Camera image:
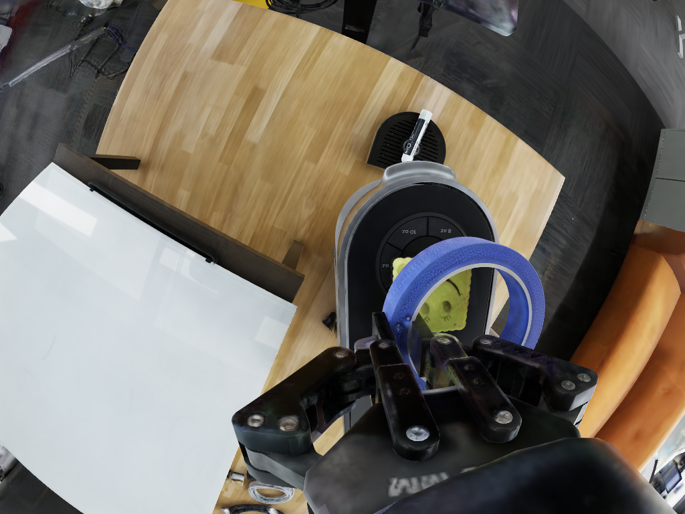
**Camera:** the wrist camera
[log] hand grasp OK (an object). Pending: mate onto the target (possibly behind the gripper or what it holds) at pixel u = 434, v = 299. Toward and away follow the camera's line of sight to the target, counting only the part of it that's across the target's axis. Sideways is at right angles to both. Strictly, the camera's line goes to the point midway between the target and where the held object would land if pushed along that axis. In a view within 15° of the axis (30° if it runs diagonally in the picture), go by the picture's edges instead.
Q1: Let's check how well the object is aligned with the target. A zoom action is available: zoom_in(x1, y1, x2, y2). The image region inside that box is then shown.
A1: zoom_in(350, 210, 550, 410)
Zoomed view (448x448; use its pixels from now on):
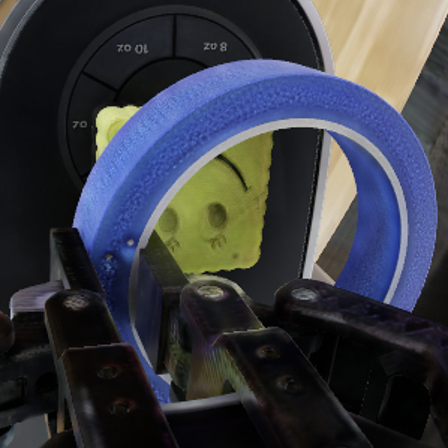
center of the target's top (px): [190, 200]
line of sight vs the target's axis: 30°
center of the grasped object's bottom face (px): [245, 238]
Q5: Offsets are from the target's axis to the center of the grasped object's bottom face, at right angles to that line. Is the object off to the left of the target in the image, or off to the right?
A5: It's off to the right.
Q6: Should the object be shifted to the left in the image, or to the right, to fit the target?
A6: It should be shifted to the left.
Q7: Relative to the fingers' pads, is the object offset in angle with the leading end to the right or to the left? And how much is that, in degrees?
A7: 0°
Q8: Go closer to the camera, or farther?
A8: Closer.
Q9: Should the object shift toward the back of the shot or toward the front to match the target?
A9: Toward the front
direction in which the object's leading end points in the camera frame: [-0.02, -0.20, 0.98]
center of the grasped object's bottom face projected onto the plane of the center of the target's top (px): [233, 226]
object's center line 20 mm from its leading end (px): [273, 267]
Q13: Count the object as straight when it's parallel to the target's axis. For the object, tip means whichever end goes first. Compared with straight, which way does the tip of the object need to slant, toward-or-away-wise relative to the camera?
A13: Toward the camera
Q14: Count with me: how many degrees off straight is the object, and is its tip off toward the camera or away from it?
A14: 3 degrees, away from the camera.
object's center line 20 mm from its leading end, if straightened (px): [274, 270]
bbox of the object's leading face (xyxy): [70, 59, 391, 387]
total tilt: 3°
